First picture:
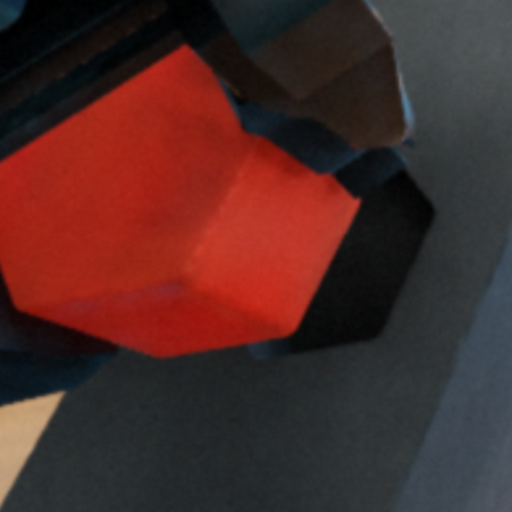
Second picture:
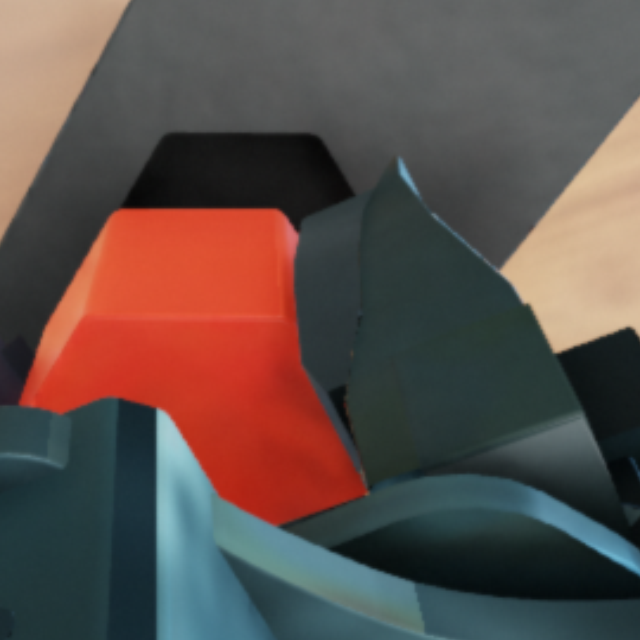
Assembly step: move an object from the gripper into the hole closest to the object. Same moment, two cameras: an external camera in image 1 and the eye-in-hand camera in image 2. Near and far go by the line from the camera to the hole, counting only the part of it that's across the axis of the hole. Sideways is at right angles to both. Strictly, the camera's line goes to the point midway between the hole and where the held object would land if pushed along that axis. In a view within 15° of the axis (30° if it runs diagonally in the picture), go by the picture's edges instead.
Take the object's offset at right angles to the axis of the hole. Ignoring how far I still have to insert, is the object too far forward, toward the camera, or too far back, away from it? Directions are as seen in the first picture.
It's too far back.
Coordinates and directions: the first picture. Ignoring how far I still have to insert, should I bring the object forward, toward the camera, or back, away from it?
I should bring it forward.
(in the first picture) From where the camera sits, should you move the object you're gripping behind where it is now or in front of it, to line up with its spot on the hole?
In front
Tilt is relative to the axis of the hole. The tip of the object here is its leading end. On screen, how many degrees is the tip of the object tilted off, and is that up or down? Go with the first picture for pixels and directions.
2°, down
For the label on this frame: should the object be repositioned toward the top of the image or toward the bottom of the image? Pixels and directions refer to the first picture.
Top
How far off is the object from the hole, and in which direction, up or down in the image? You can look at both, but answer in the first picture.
4 mm down
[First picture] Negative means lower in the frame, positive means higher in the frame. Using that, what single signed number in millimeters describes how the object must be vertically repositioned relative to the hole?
+4 mm
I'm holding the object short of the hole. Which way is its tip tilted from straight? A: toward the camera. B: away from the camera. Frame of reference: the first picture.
B
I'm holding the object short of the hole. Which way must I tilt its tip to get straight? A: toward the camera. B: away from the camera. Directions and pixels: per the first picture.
A
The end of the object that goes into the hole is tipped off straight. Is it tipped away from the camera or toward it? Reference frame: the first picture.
away
